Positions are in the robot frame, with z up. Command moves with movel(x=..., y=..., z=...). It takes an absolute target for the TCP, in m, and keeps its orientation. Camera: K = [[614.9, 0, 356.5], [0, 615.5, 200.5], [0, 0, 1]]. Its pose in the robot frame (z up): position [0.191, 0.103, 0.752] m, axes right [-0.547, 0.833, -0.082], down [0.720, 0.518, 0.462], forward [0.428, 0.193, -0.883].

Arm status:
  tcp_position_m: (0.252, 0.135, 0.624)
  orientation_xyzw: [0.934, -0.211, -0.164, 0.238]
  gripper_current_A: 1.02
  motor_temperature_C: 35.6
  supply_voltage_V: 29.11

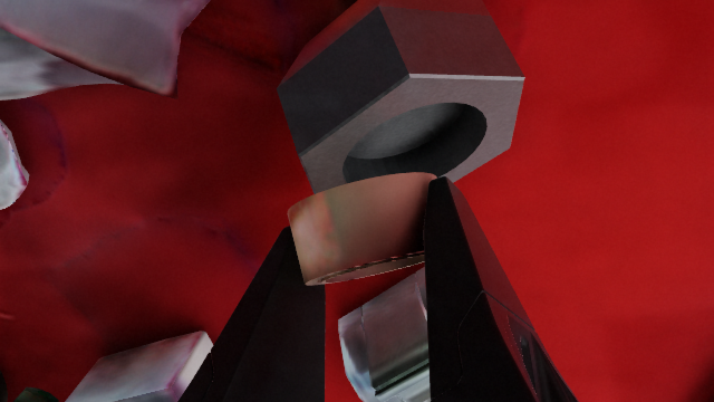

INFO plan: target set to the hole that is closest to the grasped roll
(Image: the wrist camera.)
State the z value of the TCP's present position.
0.624 m

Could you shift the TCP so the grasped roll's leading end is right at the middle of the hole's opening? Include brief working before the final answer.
Now at (0.252, 0.135, 0.624)
Move by (-0.013, 0.006, -0.009)
x: 0.252 - 0.013 = 0.239
y: 0.135 + 0.006 = 0.141
z: 0.624 - 0.009 = 0.615
So: movel(x=0.239, y=0.141, z=0.615)
